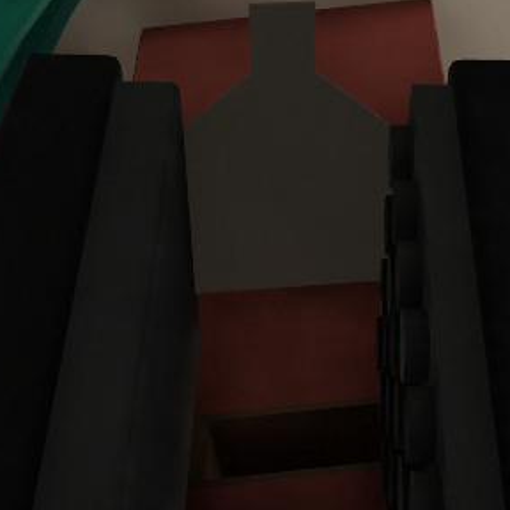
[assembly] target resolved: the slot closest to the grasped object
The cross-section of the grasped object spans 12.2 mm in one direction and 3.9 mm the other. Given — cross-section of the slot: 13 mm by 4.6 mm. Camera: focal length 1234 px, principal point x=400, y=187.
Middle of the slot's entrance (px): x=309, y=439
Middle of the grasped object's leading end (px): x=287, y=307
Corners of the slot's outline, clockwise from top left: x=208, y=421, x=409, y=399, x=414, y=457, x=203, y=480
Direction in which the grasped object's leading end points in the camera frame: [-0.05, 0.76, 0.64]
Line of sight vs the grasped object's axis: 44°
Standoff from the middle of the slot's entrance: 12 mm
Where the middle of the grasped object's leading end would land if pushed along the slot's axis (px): x=313, y=437
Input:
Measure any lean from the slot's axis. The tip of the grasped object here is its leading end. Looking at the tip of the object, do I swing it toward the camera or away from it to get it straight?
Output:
Toward
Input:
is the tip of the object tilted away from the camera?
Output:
yes
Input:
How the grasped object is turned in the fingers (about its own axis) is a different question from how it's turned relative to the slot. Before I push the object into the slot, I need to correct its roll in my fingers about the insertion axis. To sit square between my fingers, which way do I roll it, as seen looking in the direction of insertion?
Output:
Clockwise
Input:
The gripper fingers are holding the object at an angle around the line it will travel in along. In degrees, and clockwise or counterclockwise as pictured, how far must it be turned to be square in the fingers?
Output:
6 degrees, clockwise
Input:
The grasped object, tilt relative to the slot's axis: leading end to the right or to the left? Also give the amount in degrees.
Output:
8° left
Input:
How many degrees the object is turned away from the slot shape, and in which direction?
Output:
5° counterclockwise
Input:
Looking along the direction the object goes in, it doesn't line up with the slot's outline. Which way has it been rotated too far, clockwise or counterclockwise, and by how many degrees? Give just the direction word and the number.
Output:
counterclockwise 5
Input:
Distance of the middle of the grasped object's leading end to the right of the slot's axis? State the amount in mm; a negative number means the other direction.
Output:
0
